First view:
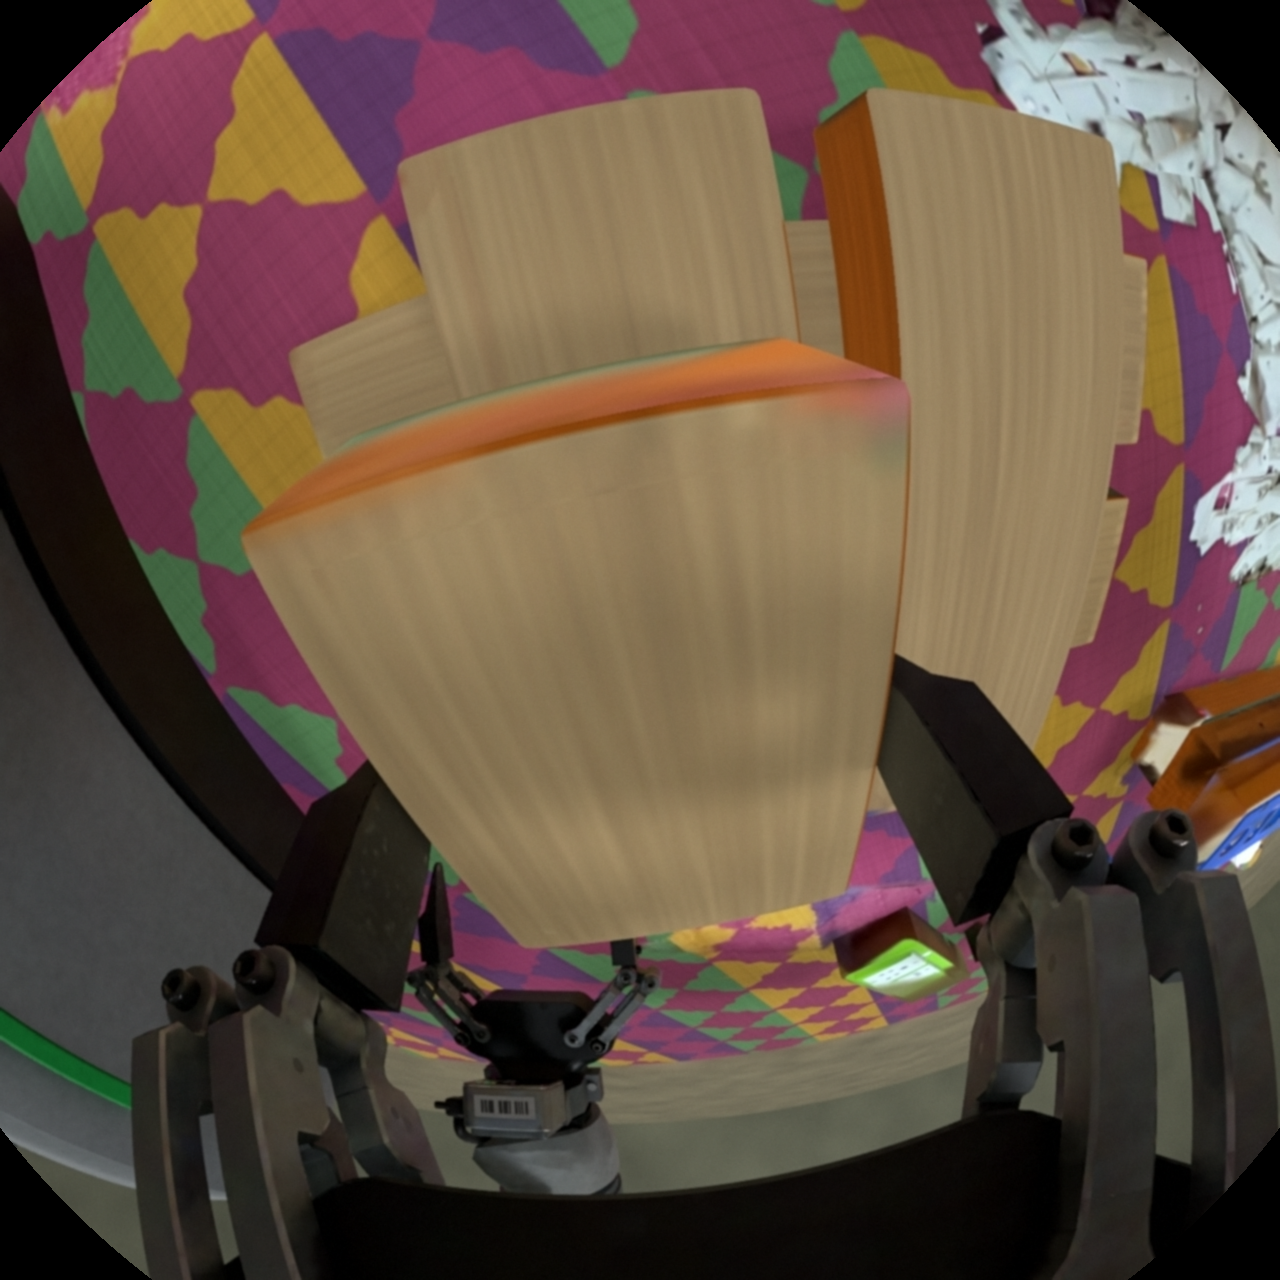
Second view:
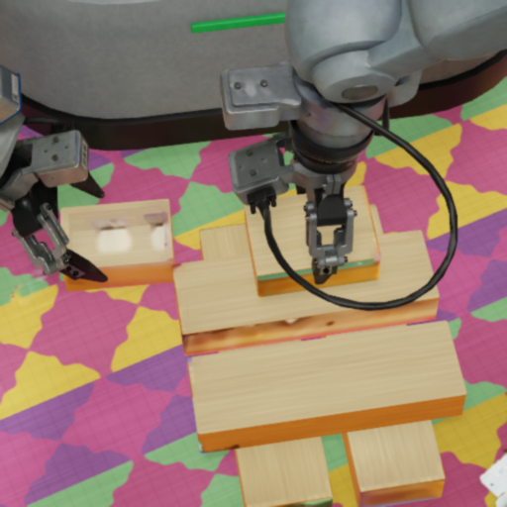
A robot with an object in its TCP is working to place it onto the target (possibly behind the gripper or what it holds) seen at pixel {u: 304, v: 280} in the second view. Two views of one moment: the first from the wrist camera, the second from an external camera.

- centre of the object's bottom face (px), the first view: [626, 642]
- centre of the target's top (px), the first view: [671, 594]
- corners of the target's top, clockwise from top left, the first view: [392, 162], [759, 85], [810, 832], [620, 861]
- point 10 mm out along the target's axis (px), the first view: [674, 615]
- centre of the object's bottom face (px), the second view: [311, 252]
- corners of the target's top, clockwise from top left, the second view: [170, 264], [421, 228], [440, 297], [181, 335]
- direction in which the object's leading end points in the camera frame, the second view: [0.04, 0.51, 0.86]
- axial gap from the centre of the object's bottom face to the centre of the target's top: 30 mm
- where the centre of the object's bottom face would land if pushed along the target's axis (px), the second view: [311, 270]
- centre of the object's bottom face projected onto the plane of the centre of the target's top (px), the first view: [625, 573]

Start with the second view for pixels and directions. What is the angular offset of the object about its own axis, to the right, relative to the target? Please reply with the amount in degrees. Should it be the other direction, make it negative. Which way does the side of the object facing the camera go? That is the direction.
-0.3

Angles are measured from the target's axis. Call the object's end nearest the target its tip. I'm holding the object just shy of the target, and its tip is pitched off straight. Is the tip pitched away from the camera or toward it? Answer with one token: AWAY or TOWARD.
AWAY

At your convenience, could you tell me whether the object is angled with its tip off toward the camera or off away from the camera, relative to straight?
Away

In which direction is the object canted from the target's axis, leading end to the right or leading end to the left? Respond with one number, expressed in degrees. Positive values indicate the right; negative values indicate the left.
0.7

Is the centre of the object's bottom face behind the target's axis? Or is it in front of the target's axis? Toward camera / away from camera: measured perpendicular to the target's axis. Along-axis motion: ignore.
behind

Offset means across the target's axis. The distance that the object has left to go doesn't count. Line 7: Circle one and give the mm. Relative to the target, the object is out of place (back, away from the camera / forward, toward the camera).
Back, away from the camera, 12 mm

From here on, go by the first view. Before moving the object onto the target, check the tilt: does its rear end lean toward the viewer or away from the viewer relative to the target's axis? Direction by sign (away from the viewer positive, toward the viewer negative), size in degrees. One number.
1.0
